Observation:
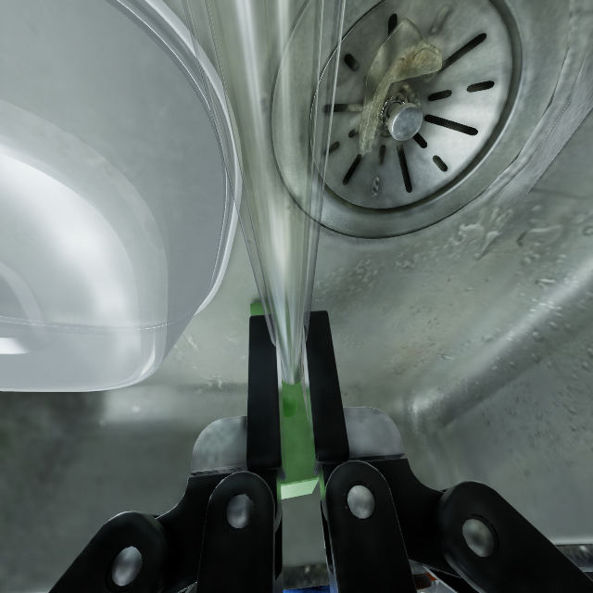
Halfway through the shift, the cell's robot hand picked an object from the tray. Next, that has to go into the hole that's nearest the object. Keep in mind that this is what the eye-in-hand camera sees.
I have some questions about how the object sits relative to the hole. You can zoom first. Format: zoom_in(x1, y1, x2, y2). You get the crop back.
zoom_in(220, 270, 390, 440)
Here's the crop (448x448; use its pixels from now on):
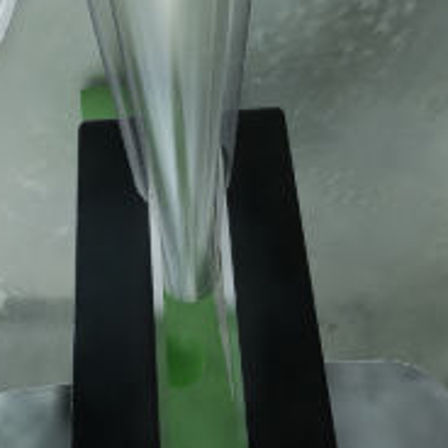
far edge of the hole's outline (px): [179, 333]
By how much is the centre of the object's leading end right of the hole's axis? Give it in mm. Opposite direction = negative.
1.5
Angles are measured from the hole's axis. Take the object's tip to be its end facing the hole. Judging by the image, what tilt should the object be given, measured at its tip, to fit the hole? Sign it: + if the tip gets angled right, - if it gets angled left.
-2°
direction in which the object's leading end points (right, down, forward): [0.00, 0.43, 0.90]
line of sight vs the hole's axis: 20 deg
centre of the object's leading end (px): [189, 271]
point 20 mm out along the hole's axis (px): [179, 317]
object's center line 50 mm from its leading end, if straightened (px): [199, 65]
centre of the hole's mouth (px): [177, 360]
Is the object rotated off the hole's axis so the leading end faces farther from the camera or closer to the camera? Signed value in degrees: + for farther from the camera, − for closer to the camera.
15
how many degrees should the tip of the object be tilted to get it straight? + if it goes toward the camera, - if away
+15°
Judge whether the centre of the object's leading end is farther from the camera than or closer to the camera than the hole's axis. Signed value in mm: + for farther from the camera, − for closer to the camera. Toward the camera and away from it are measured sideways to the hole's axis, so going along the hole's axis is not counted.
1.7
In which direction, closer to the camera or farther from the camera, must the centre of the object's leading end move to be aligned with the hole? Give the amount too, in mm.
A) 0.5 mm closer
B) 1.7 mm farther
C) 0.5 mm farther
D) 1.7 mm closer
D
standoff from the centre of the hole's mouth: 34.0 mm
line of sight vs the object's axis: 11 deg
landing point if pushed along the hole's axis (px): [185, 351]
